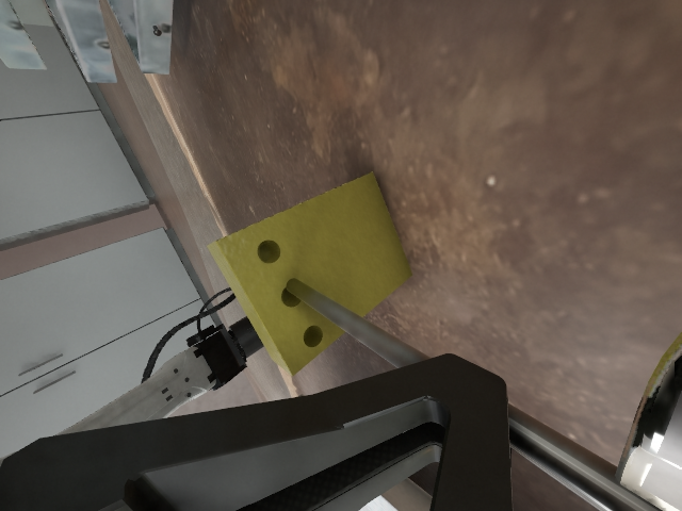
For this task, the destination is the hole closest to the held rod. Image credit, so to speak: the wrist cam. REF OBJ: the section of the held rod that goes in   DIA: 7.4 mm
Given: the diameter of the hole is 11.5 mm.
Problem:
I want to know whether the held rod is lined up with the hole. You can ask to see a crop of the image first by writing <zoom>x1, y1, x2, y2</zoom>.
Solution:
<zoom>250, 230, 360, 340</zoom>
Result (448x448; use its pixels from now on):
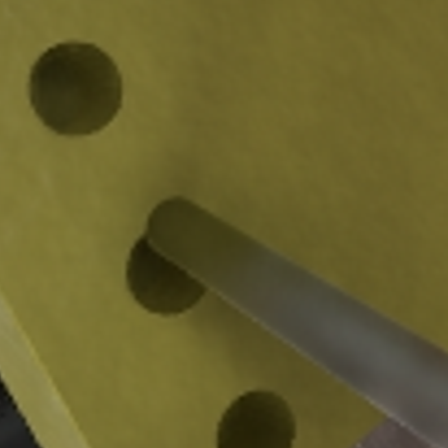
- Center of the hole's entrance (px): (170, 268)
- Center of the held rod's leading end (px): (169, 223)
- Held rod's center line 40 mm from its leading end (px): (356, 343)
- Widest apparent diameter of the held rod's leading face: 61 px
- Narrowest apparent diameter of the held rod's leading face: 51 px
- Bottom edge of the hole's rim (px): (161, 315)
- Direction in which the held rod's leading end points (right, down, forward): [-0.59, -0.20, 0.78]
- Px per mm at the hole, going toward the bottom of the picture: 8.1
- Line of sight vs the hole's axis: 24.0°
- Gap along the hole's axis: 1.5 mm
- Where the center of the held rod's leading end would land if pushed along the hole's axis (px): (164, 222)
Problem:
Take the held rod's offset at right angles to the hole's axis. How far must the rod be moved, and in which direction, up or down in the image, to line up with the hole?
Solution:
5.6 mm down
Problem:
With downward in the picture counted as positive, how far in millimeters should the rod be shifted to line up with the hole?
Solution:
+5.6 mm
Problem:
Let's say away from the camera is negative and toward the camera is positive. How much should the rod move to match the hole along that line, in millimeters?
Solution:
-1.9 mm
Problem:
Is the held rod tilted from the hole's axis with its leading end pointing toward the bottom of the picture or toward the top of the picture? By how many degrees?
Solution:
Up, 12.9°
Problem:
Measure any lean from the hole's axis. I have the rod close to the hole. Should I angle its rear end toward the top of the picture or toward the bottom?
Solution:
Top
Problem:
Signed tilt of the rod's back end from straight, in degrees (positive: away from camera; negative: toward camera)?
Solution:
+6.2°
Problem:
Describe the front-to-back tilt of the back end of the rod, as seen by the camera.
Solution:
Leaning away from the camera
